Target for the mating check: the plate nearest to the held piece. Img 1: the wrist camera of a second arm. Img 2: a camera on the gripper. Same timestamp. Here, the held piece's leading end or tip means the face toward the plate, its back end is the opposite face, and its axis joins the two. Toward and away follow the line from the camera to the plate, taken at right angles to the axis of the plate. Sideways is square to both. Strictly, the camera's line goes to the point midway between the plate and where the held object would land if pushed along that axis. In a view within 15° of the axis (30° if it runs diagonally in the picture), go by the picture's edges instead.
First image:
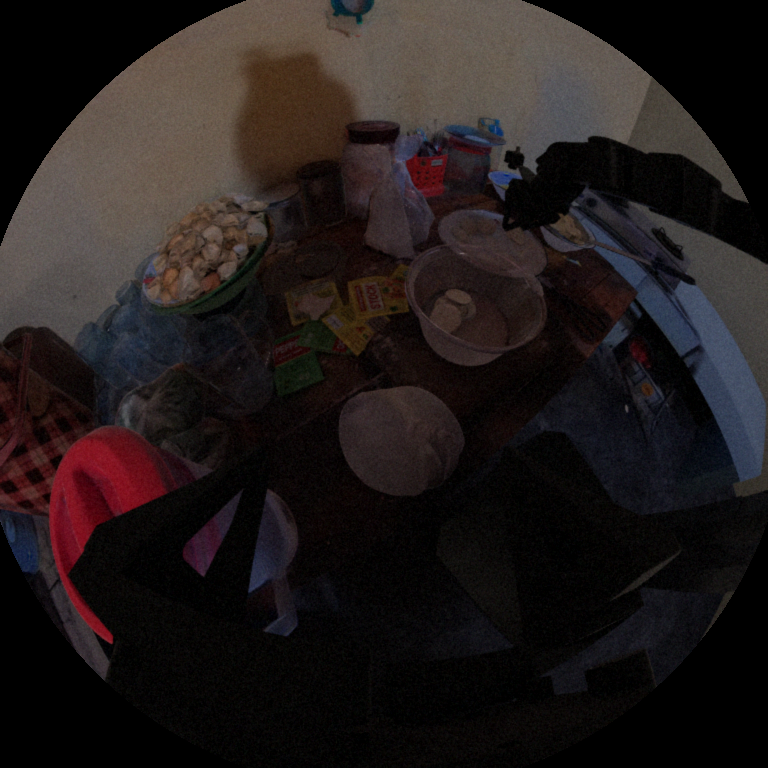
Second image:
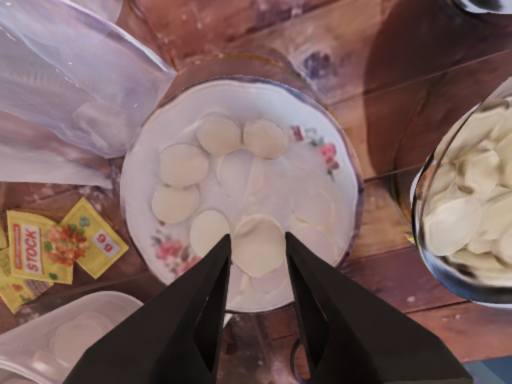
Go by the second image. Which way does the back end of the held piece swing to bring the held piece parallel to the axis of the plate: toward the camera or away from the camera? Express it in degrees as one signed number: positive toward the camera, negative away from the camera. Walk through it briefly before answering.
Leading end at (258, 246)
10 mm back along its center line: (257, 257)
If it were straight, that would be at (257, 253)
The difference has a component of 4.3 px away from the camera
At about 1.35 px/mm, that's 4.3 / 1.35 = 3.2 mm
Its back end leans asin(3.2 / 10) = 19° that way, so its leading end points toward the camera
So: 19
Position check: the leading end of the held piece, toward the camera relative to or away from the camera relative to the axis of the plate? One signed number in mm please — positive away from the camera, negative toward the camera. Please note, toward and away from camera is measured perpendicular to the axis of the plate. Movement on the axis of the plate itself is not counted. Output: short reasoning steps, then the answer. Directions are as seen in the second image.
The second image: leading end at (258, 246), plate at (238, 214)
The first image: leading end at (513, 232), plate at (497, 240)
Let g be the gap along the axis, d the offset away from the second image's camera, and s the offset to the right in the second image
s ≈ 23.1 mm
In the second image it looks 13.2 mm out along the axis: 0.33 g + 0.92 d - 0.23 s = 13.2
In the first image it looks 26.2 mm out along the axis: 0.86 g - 0.45 d + 0.25 s = 26.2
Solving: g = 28.9 mm, d = 9.8 mm
So: 9.8
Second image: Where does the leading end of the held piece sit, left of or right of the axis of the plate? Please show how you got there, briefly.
Leading end at (258, 246), plate at (238, 214)
Gap along the axis ≈ 29.0 mm
Pushed straight in, it lands at (259, 231)
Its miss has a component of 24.7 px right
Scale that way ≈ 1.07 px/mm
Offset = 24.7 / 1.07 = 23.1 mm
So: right
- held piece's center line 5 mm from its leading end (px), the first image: (515, 231)
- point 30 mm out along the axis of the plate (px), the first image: (501, 227)
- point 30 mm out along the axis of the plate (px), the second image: (231, 226)
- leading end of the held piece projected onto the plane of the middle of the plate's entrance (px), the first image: (509, 244)
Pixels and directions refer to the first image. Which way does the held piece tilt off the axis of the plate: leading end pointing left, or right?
left
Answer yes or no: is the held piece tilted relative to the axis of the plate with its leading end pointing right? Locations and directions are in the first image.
no
